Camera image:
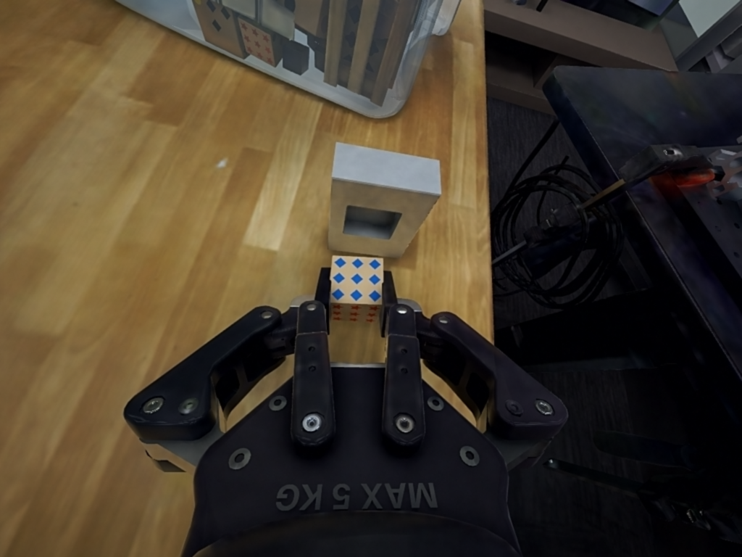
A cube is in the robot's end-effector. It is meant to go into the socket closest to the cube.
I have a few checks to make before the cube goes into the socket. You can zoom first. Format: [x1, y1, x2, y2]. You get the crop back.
[290, 180, 480, 370]
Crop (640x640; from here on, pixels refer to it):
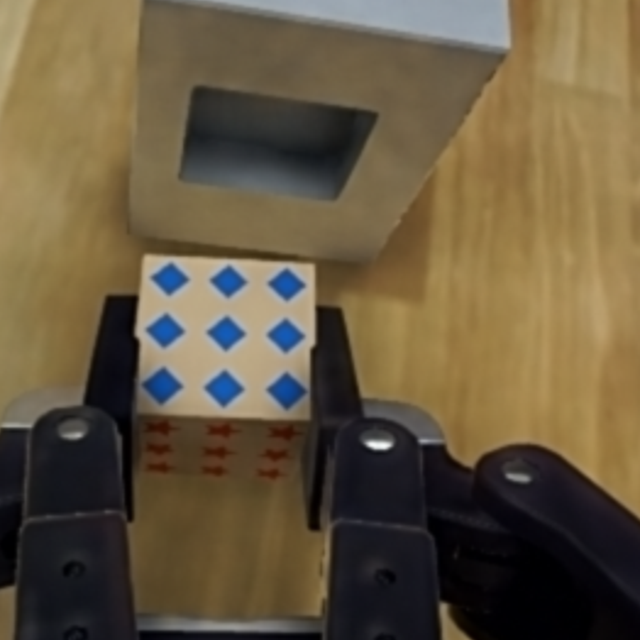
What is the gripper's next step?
Swing the cube's back end 6.2° further from the camera, pivoting on its leading end. Roll it 5.3° clockwise, as seen from its back end. Shift the cube 7 mm to the right and 6 mm nearer to the camera. Then slide it straight in.
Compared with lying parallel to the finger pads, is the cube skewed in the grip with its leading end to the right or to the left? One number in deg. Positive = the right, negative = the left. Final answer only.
+1.6
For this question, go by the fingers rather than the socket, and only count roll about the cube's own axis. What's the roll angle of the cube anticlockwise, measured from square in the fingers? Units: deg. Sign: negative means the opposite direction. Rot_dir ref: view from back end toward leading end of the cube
-0.6
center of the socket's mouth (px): [272, 149]
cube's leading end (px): [227, 296]
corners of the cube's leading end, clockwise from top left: [143, 247], [316, 260], [297, 338], [149, 328]
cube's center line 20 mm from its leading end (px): [220, 394]
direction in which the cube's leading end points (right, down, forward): [0.04, -0.89, 0.46]
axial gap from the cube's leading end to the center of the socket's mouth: 29 mm
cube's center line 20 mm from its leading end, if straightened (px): [219, 398]
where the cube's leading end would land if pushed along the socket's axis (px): [236, 164]
